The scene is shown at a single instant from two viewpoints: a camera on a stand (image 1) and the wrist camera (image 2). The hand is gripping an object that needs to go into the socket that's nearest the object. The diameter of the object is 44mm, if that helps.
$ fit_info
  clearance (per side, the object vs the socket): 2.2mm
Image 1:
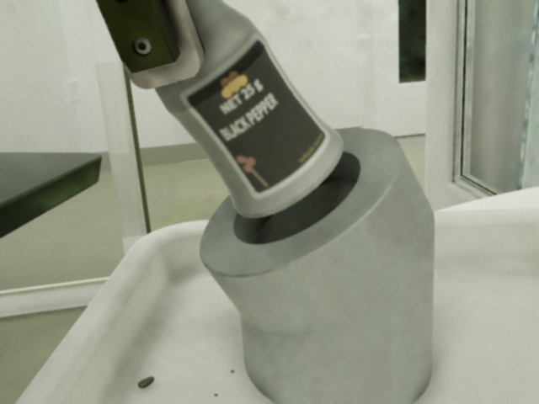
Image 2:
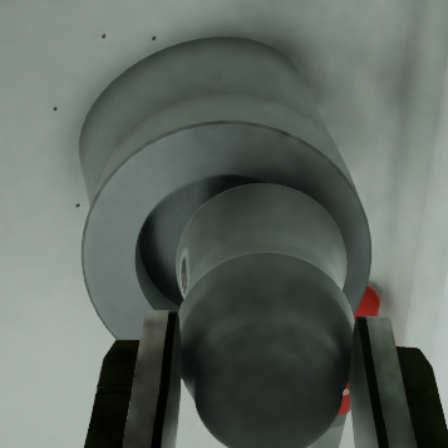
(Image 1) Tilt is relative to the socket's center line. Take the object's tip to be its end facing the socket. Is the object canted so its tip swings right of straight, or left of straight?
Right
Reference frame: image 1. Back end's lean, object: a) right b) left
b
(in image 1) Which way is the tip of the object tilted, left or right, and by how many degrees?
Right, 3.9 degrees
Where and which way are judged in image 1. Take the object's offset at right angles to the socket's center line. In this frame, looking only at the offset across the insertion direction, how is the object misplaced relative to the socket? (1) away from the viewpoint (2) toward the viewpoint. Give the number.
1
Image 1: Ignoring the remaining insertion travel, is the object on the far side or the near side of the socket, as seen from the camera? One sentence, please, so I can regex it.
It is on the far side.
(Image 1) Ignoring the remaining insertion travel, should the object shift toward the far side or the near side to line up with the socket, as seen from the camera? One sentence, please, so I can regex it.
It should shift toward the near side.
